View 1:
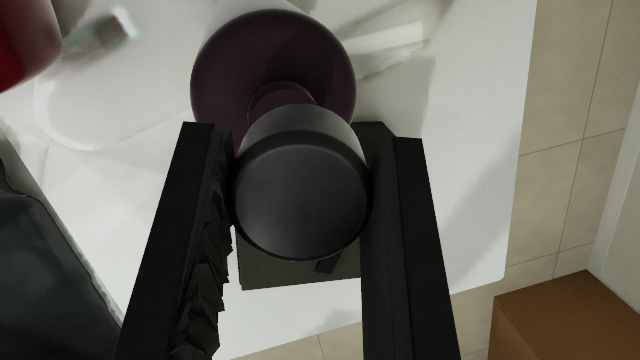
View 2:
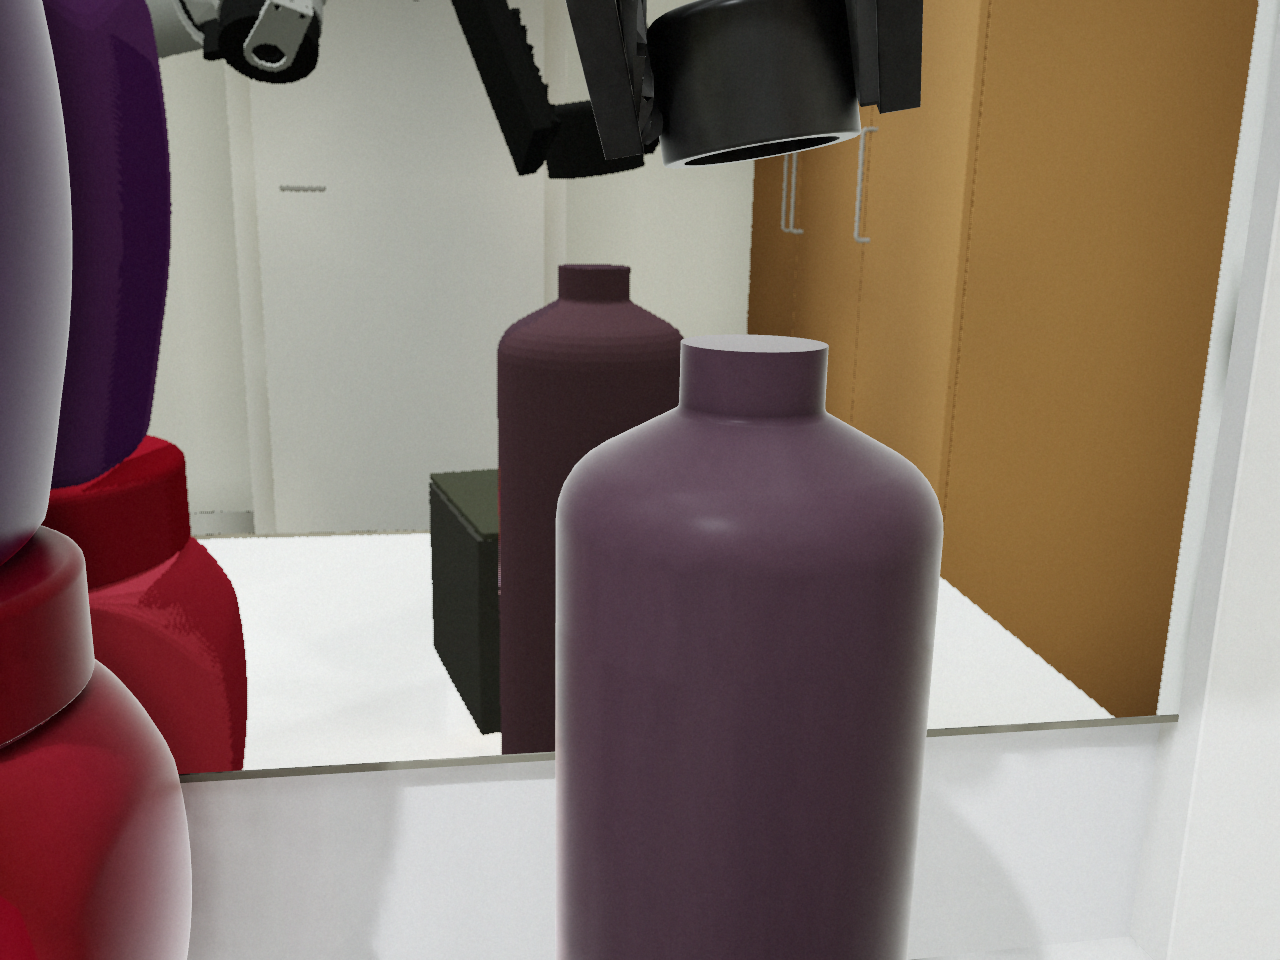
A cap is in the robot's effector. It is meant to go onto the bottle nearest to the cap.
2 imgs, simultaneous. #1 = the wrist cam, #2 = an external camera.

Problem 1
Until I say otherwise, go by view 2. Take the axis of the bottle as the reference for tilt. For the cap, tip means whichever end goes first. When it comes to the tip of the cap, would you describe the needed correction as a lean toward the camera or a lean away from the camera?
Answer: Away
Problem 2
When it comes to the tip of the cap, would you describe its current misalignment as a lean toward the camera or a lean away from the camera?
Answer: Toward
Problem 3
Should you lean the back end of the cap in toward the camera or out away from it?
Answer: toward
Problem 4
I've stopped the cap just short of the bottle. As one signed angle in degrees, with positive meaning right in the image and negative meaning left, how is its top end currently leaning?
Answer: -10°
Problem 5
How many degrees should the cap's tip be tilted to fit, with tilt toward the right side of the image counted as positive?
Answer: -10°
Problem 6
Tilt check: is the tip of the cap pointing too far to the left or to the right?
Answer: right
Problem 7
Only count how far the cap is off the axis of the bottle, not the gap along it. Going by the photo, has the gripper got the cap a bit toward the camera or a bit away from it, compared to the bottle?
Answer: A bit away from the camera, 2 mm.
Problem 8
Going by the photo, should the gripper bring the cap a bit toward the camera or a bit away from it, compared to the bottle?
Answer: A bit toward the camera, 2 mm.
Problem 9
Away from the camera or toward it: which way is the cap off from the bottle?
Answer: away
